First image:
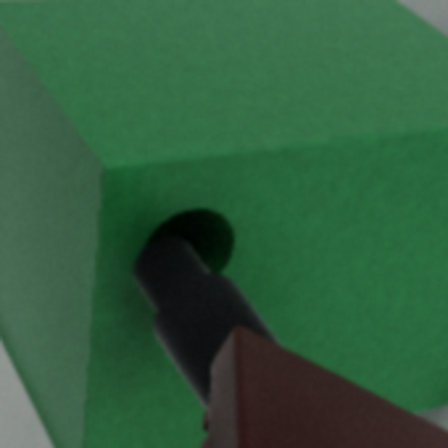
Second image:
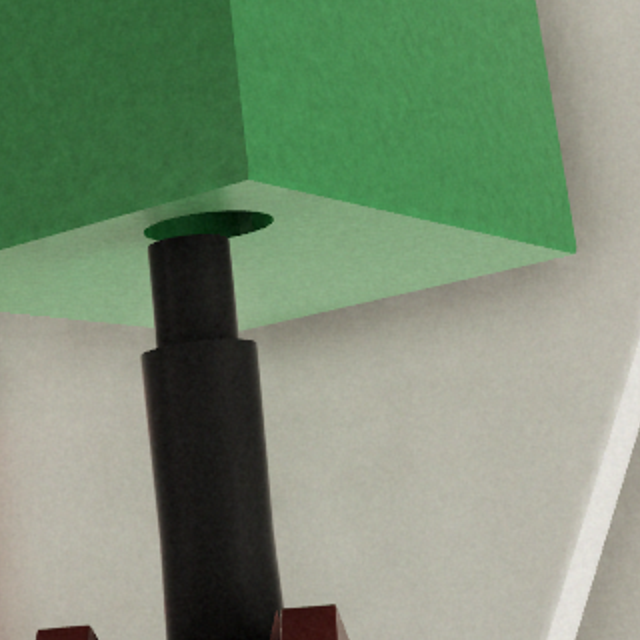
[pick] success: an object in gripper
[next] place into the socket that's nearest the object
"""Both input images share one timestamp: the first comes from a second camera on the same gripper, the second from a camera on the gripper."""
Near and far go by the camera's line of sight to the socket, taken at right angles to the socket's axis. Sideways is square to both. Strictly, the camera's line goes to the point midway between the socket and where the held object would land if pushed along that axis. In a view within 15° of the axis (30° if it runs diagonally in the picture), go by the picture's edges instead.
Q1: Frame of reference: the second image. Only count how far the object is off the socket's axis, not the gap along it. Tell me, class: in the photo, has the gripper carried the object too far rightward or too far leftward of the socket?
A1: It has carried it too far leftward.
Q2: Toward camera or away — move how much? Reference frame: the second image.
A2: 3.5 mm away from the camera.
